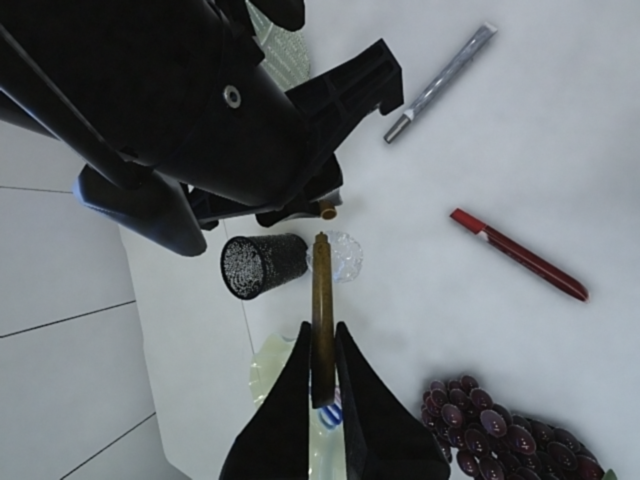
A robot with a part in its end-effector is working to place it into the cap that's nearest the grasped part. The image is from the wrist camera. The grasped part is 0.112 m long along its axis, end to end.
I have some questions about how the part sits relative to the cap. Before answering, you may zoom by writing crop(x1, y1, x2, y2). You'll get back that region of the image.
crop(260, 180, 360, 280)
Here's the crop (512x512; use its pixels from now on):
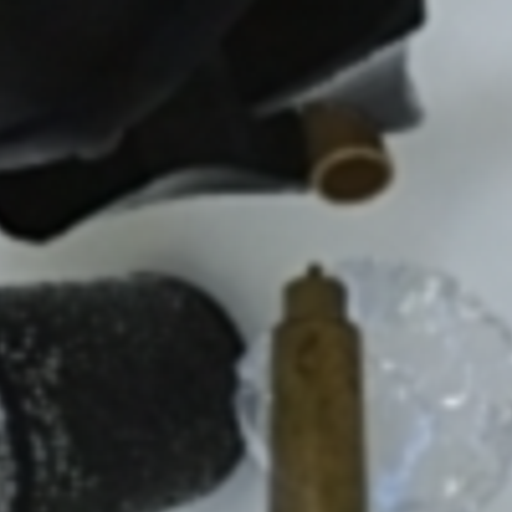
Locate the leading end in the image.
[315, 264]
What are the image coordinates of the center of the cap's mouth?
[353, 179]
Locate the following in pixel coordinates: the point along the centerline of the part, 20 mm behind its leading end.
[316, 375]
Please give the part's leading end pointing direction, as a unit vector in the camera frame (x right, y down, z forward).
[-0.01, -0.86, 0.51]
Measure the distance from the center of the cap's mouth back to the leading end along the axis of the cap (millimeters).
17.1
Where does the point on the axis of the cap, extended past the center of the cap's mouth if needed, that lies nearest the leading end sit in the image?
[370, 257]
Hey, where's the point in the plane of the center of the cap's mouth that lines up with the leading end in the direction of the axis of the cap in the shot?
[301, 185]
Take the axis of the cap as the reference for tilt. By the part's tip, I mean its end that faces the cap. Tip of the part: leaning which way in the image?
Right
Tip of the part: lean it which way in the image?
Left
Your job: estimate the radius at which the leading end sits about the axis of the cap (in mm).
9.1
